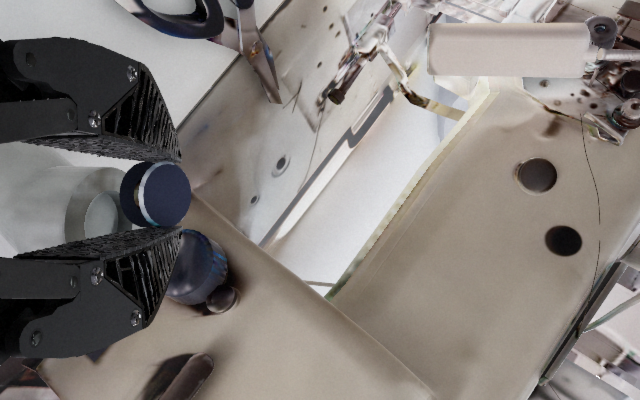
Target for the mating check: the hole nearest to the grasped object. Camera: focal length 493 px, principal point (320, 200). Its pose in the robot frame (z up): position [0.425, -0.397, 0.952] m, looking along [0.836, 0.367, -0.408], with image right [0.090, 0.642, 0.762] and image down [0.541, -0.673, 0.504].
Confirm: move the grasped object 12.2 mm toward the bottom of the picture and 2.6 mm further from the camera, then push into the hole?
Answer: Not yet. Tilt the grasped object's tail end 11° further from the camera, pivoting on its leading end. Then make that move, and slide it straight in.

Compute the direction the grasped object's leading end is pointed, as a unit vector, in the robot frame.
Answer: [0.34, -0.34, -0.88]

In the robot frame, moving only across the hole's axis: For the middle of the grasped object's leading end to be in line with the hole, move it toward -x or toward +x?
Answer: +x

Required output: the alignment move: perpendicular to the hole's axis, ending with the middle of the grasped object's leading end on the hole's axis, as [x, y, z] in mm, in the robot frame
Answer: [8.3, -7.4, 5.6]
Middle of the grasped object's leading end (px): (145, 194)
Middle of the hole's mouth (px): (109, 223)
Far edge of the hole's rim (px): (133, 223)
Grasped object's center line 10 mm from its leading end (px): (162, 195)
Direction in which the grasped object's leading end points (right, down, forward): [-0.85, -0.03, 0.52]
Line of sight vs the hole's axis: 47°
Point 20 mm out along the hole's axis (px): (150, 225)
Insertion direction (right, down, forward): [-0.94, -0.03, 0.34]
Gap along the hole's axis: 18.8 mm
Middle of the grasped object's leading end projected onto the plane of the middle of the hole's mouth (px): (107, 193)
